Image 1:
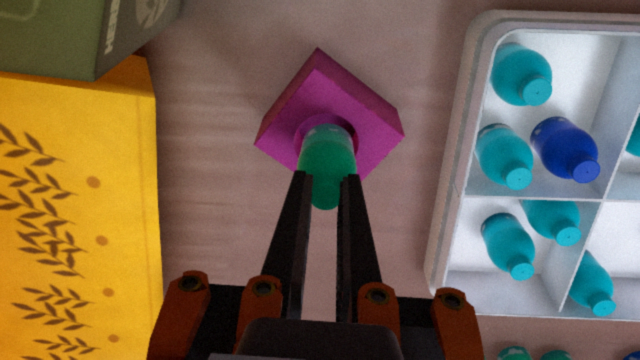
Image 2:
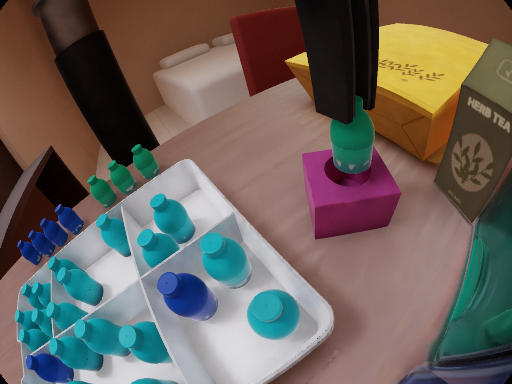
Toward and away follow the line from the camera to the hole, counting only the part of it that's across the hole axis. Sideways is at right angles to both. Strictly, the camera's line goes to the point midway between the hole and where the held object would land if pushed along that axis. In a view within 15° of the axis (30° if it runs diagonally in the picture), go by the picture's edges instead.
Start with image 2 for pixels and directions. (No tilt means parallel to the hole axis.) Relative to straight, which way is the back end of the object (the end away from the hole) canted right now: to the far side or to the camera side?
Far side

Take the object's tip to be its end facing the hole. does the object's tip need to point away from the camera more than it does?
yes

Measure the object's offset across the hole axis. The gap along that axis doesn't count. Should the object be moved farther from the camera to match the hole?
Yes

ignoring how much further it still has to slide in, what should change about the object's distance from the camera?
make it farther

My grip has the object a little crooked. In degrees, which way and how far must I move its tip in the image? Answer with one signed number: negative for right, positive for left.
4°

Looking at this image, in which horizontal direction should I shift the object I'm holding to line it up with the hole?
To the left.

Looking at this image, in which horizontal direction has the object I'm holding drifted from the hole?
To the right.

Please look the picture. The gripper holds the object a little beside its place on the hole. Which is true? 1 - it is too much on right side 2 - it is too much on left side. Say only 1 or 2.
1
